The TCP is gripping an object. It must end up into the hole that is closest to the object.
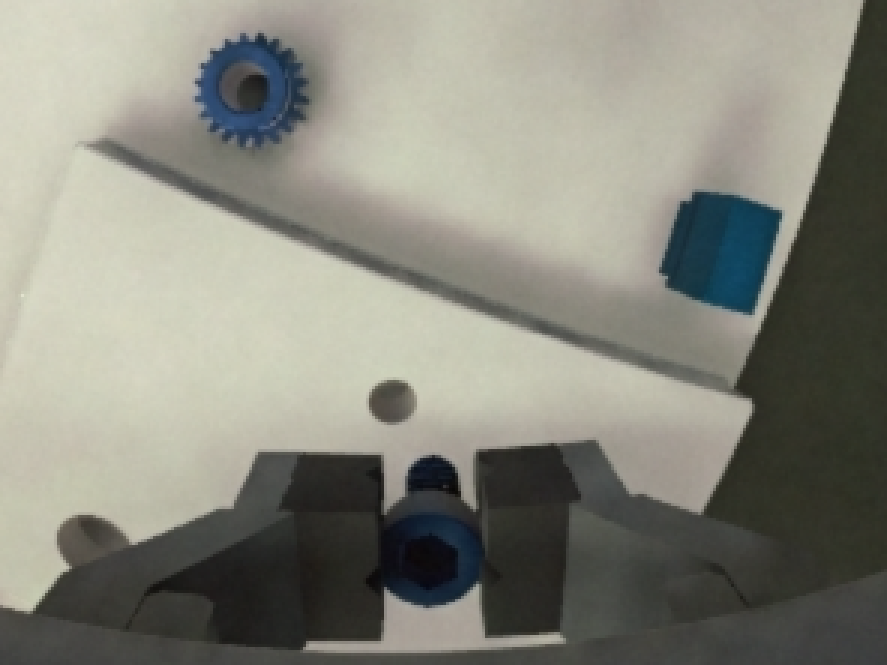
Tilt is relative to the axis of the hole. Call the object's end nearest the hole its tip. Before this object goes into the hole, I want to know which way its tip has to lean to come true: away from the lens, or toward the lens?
Toward the lens
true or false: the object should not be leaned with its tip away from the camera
true
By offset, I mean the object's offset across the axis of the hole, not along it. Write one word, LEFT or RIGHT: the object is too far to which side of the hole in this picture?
RIGHT
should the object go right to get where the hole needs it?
no
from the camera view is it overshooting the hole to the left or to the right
to the right
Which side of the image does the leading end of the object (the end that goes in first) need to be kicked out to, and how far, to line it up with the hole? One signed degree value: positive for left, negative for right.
6°
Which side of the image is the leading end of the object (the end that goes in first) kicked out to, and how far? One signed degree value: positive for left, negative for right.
-6°
